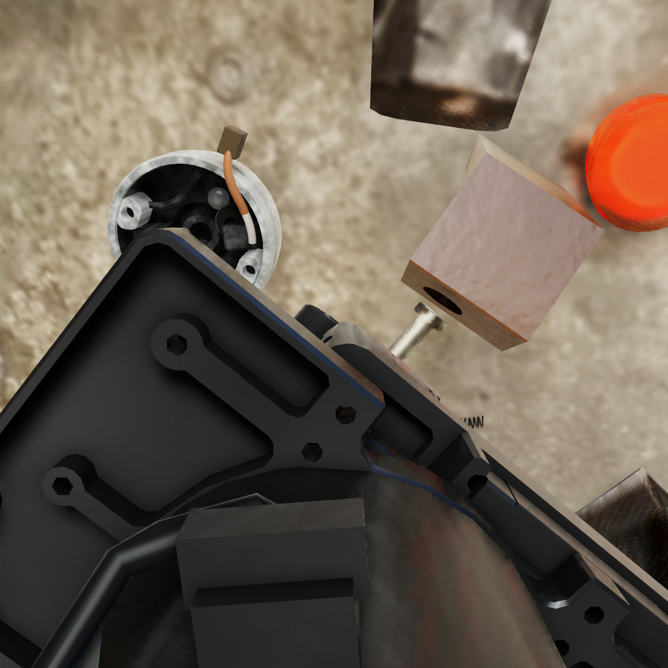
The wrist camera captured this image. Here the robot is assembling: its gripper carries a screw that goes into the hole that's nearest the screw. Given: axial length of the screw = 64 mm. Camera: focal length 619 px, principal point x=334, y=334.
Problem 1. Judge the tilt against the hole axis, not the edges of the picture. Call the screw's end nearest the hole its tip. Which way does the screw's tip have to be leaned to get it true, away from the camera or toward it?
Away
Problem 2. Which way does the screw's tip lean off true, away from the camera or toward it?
Toward
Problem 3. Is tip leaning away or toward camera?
toward
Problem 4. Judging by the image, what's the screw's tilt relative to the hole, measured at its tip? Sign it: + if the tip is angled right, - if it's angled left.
7°
